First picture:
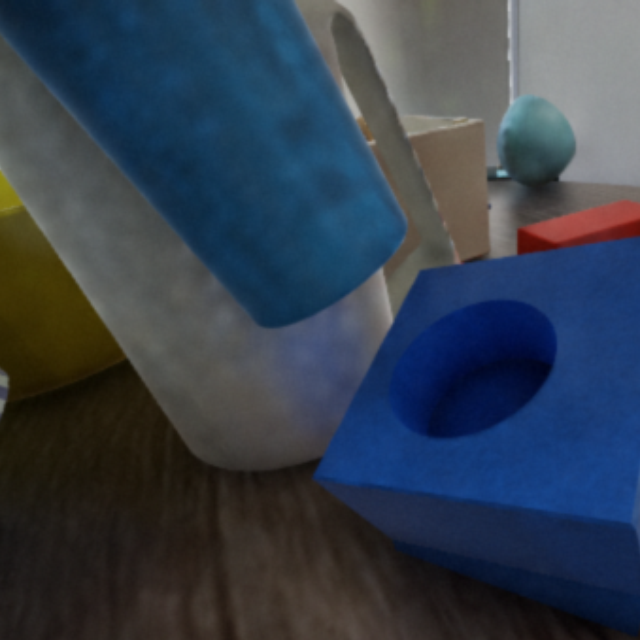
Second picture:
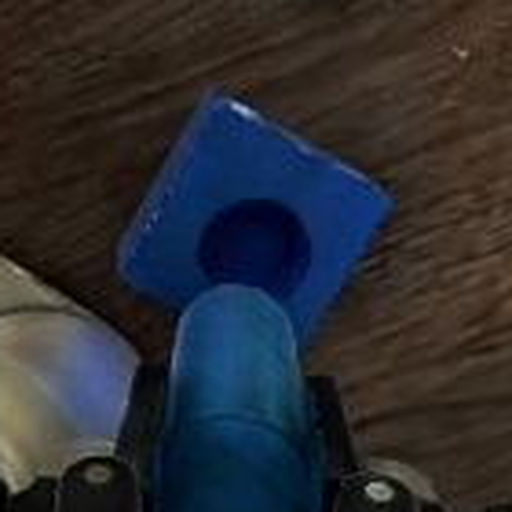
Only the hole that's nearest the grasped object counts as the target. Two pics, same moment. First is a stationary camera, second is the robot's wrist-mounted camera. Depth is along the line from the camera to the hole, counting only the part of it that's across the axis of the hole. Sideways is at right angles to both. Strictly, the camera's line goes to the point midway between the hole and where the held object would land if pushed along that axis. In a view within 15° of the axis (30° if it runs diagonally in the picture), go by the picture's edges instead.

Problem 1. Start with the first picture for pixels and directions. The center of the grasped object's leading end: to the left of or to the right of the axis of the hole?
Left

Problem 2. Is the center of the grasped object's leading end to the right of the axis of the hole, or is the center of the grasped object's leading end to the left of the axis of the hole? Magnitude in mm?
Left, 11.2 mm

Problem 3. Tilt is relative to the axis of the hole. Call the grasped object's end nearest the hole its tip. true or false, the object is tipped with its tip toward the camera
true

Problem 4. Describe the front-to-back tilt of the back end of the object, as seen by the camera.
Leaning away from the camera

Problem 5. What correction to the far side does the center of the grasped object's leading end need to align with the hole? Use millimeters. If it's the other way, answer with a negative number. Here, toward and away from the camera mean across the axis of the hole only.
-11.4

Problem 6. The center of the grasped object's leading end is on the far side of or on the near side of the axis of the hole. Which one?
Far side

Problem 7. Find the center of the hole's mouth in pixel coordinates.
[467, 363]

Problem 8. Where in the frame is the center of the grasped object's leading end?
[331, 271]

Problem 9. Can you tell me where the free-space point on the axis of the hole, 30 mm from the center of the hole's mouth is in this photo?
[383, 210]

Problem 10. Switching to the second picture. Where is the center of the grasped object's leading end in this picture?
[235, 338]

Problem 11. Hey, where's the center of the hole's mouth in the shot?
[254, 255]

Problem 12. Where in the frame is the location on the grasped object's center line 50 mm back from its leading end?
[232, 457]

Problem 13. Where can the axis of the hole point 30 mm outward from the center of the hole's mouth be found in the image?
[273, 297]

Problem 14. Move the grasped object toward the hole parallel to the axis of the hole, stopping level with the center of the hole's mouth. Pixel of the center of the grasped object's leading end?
[224, 303]

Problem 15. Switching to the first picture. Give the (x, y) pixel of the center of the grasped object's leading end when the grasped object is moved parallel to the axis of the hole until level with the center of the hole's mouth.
[398, 364]
